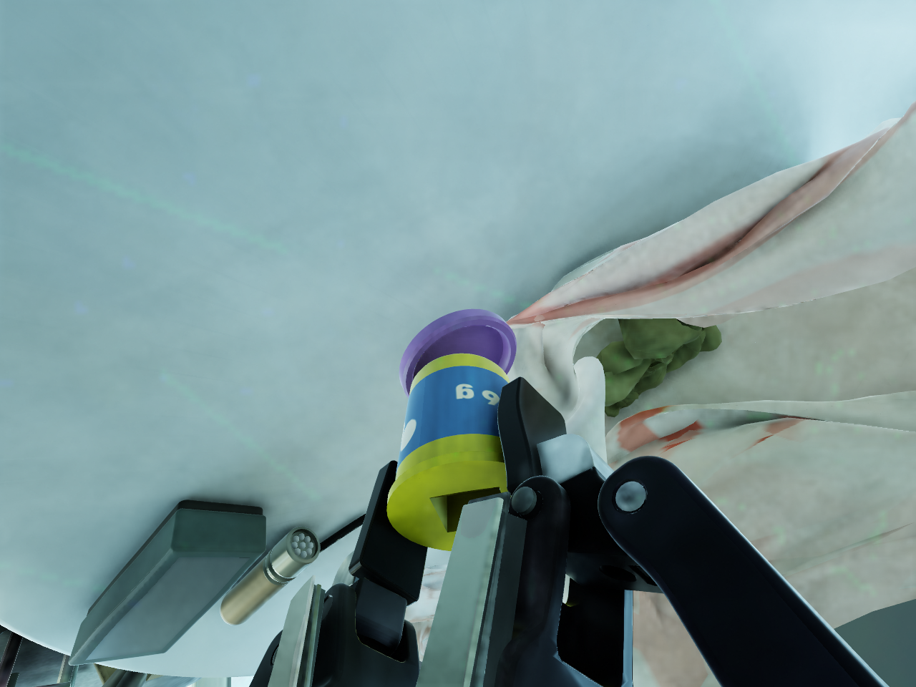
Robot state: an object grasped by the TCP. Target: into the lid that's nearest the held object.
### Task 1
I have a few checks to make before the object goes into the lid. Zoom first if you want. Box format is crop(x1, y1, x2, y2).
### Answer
crop(330, 270, 610, 550)
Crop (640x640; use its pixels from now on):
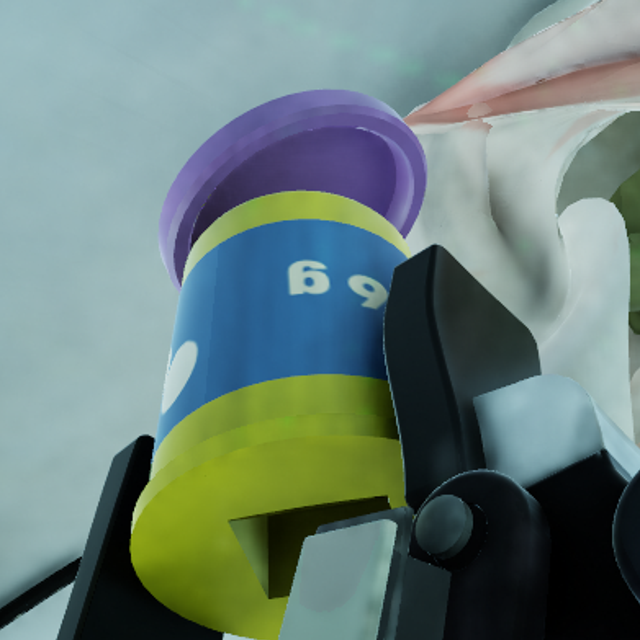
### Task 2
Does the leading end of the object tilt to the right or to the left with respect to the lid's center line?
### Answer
right
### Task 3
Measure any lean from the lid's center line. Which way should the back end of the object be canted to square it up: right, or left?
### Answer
It should be canted right.
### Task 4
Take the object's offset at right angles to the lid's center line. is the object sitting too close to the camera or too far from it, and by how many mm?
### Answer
too close to the camera, 5.4 mm
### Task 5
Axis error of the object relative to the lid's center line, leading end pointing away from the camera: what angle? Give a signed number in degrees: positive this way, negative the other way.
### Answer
11
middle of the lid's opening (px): [305, 226]
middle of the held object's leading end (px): [298, 277]
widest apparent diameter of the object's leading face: 229 px
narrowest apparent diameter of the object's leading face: 166 px
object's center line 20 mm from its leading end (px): [303, 374]
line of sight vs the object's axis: 45°
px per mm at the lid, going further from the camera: 3.6
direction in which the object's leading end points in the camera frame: [-0.03, -0.61, 0.79]
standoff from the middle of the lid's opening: 13.2 mm
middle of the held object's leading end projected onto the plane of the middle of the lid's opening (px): [269, 224]
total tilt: 21°
